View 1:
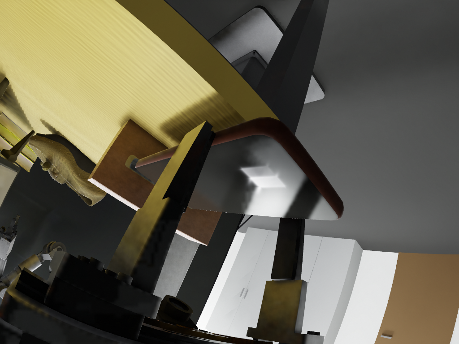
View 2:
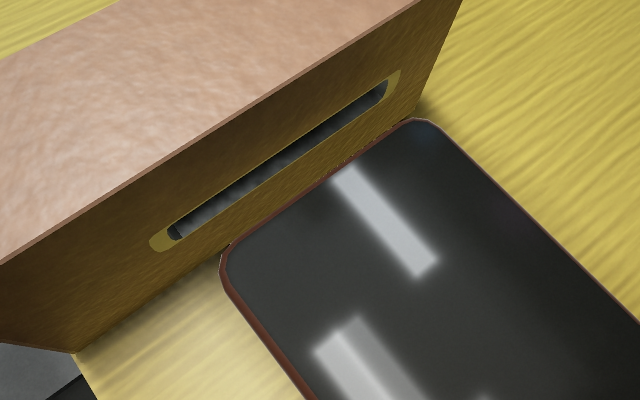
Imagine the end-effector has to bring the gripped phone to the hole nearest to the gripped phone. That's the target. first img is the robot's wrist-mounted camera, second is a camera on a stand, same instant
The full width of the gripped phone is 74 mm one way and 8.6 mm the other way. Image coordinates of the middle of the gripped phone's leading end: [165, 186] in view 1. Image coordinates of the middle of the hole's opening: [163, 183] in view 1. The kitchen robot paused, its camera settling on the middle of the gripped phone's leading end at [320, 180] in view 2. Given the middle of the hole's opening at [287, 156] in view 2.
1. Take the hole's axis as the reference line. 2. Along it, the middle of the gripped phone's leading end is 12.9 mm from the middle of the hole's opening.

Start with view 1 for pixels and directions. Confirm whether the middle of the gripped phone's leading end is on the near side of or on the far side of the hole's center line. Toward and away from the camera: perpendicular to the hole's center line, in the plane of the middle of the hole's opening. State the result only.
Near side
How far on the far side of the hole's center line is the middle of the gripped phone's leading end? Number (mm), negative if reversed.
-3.3
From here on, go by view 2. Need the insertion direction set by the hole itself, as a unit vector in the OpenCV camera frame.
[-0.63, -0.73, 0.26]
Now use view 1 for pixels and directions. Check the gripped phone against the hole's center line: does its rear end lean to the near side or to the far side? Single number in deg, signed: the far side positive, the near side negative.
0
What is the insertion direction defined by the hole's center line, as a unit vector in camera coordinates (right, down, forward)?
[-0.64, 0.07, 0.76]
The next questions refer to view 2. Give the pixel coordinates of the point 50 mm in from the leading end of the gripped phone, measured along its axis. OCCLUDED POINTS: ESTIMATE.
[452, 329]
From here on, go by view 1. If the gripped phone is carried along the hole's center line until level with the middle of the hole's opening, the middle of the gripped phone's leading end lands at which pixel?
[160, 186]
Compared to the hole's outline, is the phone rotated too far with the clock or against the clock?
with
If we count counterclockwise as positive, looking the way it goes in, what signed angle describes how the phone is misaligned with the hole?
-2°
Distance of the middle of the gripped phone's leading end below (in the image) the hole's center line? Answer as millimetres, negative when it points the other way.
2.7
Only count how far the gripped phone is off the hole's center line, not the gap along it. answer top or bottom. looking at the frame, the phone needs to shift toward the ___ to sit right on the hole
top
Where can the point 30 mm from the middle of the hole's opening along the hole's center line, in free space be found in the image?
[176, 182]
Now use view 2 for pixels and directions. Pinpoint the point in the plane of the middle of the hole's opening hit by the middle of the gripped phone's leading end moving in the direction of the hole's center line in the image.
[290, 147]
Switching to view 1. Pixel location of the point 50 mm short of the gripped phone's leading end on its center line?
[192, 184]
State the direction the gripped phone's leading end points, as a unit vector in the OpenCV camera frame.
[-0.64, 0.07, 0.77]
